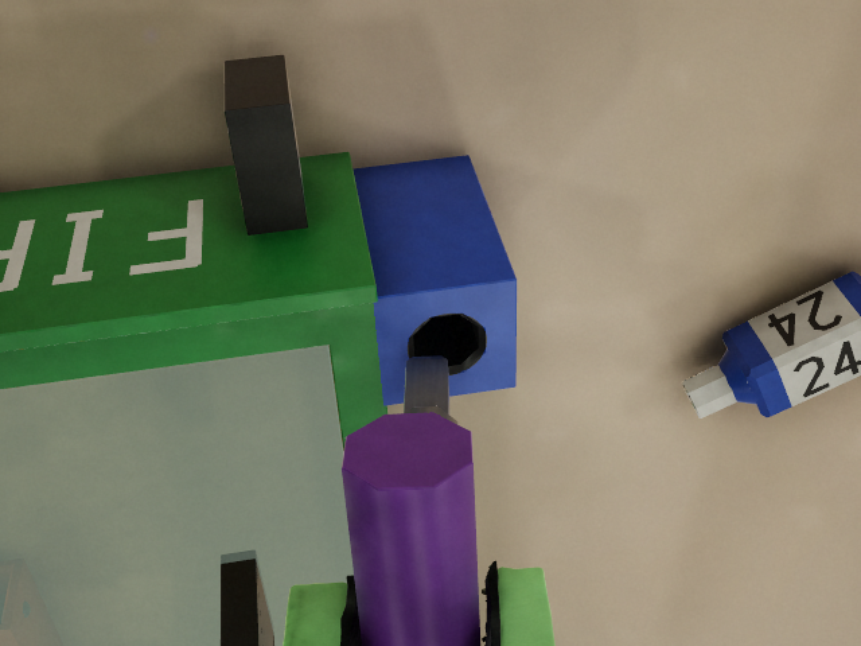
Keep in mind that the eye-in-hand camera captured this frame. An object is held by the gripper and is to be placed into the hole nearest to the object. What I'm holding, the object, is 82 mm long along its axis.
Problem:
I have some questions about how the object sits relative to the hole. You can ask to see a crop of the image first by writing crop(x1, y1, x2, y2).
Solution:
crop(280, 310, 530, 560)
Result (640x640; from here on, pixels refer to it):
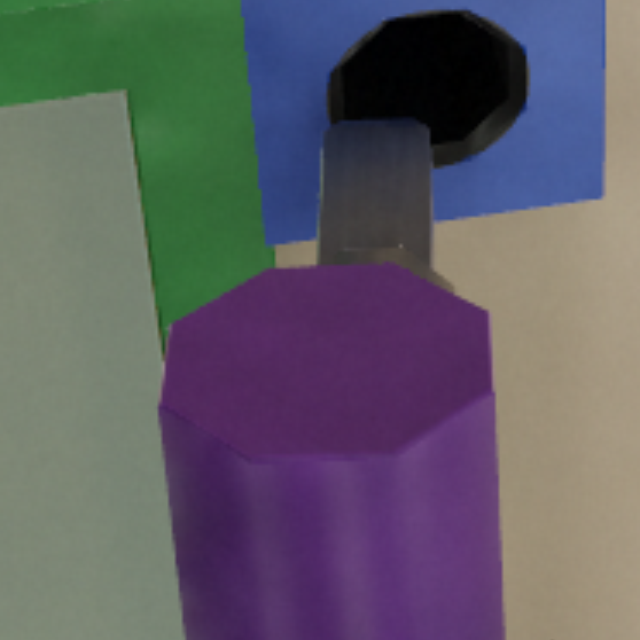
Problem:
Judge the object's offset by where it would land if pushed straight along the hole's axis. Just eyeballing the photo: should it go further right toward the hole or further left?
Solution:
It should go further right.
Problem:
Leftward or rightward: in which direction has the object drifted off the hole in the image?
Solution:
Leftward
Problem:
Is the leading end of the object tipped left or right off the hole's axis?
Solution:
right
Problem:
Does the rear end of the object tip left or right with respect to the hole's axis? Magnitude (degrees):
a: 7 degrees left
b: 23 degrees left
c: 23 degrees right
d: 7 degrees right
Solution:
a
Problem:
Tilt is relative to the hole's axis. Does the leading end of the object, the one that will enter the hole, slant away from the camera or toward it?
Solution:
away
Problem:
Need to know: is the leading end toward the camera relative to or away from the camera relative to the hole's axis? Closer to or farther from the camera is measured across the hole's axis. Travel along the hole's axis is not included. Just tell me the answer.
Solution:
away
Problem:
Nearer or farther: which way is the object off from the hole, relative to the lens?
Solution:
Farther
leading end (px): x=379, y=152
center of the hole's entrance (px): x=428, y=91
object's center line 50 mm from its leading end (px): x=373, y=585
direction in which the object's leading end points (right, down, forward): [0.00, -0.48, 0.88]
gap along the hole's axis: 3.9 mm
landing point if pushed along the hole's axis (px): x=371, y=120
